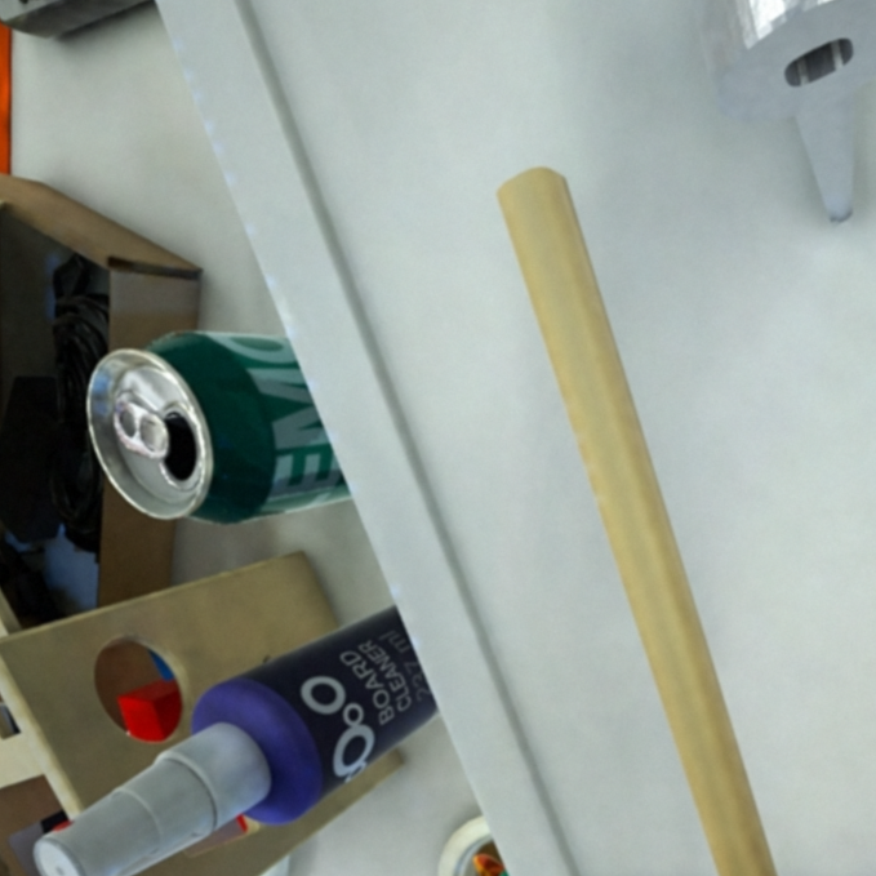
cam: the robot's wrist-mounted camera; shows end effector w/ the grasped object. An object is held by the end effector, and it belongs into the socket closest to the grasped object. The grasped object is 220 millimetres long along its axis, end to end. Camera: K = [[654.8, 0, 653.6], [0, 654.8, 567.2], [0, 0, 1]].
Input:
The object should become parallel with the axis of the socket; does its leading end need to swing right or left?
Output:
right
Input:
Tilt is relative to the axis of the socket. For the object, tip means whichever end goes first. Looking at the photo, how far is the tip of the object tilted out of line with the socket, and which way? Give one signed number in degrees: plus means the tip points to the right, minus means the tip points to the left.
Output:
-2°
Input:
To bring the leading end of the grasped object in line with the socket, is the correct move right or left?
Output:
right
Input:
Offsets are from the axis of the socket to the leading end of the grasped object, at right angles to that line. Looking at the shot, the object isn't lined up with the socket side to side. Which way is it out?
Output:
Left
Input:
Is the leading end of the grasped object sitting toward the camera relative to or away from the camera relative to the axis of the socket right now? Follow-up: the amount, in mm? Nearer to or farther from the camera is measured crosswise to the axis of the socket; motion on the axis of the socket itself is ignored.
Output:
toward, 12.7 mm
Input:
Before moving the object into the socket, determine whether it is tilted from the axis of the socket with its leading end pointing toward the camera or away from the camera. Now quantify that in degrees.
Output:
away, 1°
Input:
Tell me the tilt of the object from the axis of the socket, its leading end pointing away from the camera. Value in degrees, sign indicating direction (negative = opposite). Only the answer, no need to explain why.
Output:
1
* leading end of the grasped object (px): (530, 184)
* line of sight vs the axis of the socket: 68°
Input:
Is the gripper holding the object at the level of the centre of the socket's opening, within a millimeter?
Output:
no
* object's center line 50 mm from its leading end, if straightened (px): (688, 746)
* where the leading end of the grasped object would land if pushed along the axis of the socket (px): (507, 102)
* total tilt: 3°
